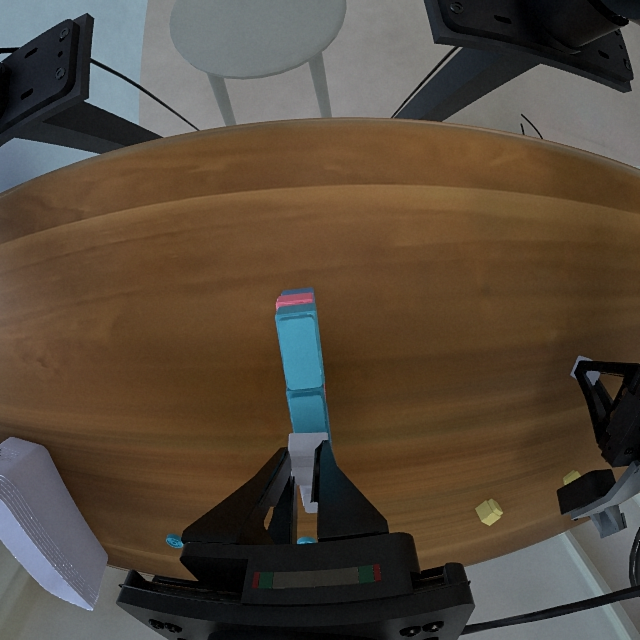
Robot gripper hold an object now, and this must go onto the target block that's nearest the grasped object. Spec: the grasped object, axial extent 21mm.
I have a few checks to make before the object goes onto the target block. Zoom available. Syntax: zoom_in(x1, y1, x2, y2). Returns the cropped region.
zoom_in(240, 370, 390, 520)
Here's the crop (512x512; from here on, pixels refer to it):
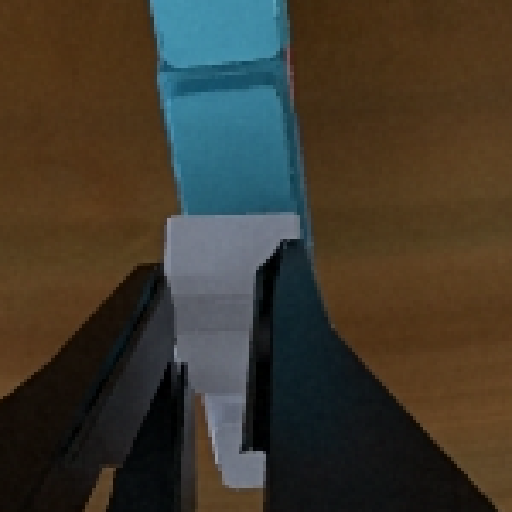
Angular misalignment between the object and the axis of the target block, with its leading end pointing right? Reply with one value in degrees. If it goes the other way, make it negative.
1
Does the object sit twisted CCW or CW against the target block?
It sits twisted 4° CW.
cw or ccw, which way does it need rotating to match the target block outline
ccw
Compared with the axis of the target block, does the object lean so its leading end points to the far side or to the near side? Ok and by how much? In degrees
near side, 12 degrees
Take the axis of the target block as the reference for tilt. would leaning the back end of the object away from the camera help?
no
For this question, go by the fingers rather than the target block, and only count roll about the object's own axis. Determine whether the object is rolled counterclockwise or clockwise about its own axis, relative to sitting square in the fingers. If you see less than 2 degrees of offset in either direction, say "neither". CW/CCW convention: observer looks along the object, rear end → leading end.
clockwise
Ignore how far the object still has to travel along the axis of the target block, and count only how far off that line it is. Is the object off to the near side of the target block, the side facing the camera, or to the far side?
far
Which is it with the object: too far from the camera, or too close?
Too far from the camera, 8 mm.
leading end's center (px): (236, 254)
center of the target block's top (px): (237, 191)
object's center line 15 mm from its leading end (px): (236, 331)
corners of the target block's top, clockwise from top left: (163, 96), (280, 84), (304, 274), (199, 284)
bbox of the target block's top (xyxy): [163, 84, 304, 284]
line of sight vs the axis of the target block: 36 degrees
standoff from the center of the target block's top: 0.006 m
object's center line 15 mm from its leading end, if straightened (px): (237, 317)
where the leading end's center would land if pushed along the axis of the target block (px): (236, 229)
